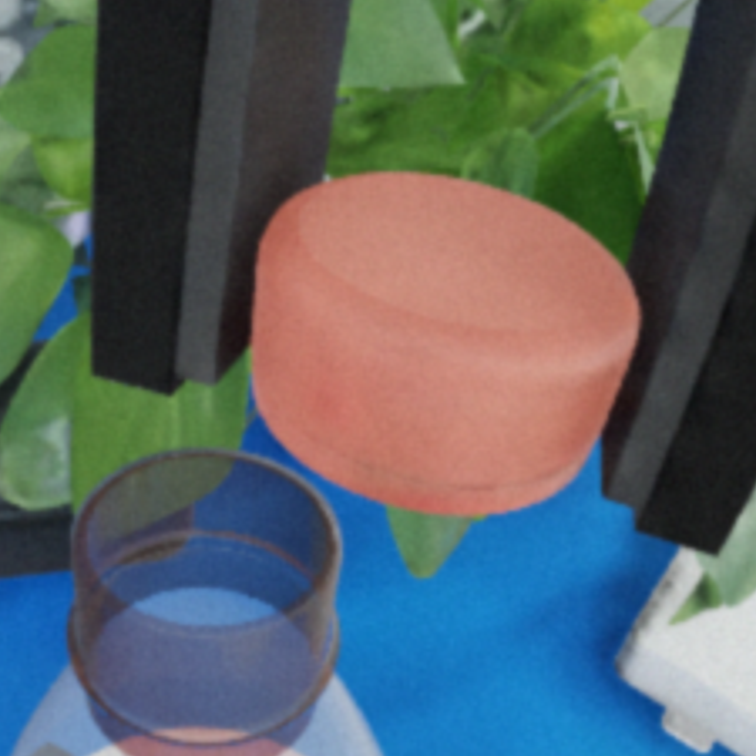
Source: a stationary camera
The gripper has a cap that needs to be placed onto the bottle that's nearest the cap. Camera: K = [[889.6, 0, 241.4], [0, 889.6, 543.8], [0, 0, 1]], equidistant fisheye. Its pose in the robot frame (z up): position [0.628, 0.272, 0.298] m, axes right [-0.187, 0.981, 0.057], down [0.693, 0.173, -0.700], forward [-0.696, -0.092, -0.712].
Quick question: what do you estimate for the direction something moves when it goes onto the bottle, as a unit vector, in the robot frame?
[0.00, 0.00, -1.00]
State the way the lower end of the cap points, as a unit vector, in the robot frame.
[-0.03, 0.00, -1.00]
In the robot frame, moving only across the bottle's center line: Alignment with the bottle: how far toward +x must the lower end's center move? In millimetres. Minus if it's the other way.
+5.5
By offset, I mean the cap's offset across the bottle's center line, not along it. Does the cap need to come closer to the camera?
Yes.
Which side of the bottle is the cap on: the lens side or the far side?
the far side
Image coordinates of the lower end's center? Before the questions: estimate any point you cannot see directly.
[424, 396]
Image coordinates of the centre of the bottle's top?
[207, 532]
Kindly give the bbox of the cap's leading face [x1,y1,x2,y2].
[250, 304, 590, 520]
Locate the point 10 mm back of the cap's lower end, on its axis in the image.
[447, 296]
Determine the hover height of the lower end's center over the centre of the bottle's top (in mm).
15.2 mm
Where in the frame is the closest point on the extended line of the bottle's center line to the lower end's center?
[212, 400]
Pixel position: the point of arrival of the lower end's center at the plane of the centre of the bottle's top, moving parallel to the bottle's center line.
[394, 523]
